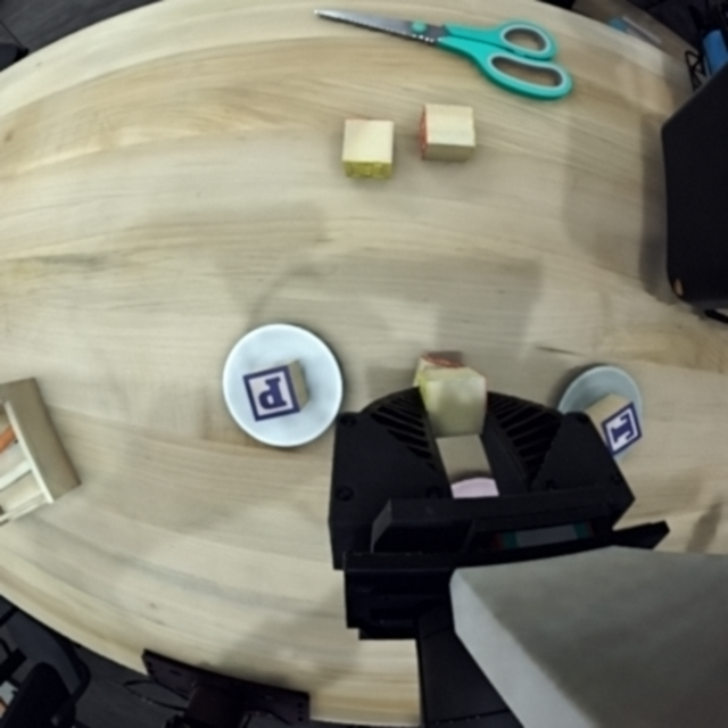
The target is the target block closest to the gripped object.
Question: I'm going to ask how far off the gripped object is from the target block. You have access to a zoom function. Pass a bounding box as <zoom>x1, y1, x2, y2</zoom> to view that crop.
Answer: <zoom>410, 310, 540, 440</zoom>
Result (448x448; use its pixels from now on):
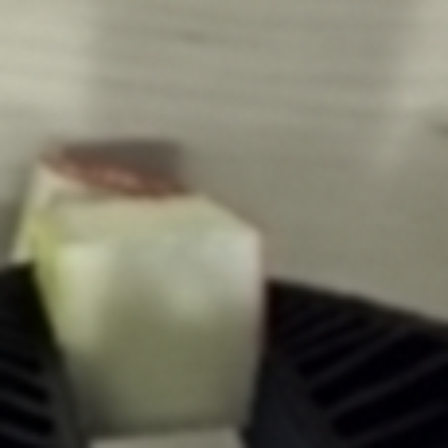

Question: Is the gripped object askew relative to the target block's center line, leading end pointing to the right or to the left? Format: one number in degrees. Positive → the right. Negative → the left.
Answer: -2.8

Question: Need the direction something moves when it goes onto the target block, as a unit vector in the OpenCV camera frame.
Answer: [0.04, -0.13, 0.99]

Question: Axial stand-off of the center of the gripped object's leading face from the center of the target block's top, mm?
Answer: Hard to tell from nearly end-on: probably 0 to 13 mm. A side view would settle it.

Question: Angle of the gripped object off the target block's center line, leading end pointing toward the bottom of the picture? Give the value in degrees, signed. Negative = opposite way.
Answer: -2.2

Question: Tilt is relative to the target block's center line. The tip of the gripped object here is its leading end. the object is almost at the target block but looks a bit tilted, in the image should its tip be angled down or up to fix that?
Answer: its tip should be angled down.

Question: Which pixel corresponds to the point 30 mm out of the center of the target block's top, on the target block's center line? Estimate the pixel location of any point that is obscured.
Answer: x=149, y=317

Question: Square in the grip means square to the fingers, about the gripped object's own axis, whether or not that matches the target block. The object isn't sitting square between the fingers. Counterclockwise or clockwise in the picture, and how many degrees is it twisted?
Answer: Counterclockwise, 5.4°

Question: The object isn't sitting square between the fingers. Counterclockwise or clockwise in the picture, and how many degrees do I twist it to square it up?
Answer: Clockwise, 5.4°

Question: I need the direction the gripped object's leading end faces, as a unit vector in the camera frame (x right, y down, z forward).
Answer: [-0.01, -0.17, 0.99]

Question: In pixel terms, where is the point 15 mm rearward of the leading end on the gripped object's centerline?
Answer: x=142, y=313

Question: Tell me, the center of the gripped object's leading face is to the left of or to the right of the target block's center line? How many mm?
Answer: 1 mm left

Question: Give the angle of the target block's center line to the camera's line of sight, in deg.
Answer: 14.9

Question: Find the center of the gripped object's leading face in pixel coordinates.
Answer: x=121, y=289

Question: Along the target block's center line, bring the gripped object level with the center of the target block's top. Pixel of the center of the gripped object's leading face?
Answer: x=112, y=278

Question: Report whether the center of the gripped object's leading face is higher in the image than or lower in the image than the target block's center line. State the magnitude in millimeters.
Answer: 0 mm

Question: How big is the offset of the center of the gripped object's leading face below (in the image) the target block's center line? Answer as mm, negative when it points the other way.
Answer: 0

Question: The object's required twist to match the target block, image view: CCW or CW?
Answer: CW

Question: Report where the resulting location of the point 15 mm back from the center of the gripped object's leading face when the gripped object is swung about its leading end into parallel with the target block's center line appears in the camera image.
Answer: x=137, y=310

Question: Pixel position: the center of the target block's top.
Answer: x=116, y=277
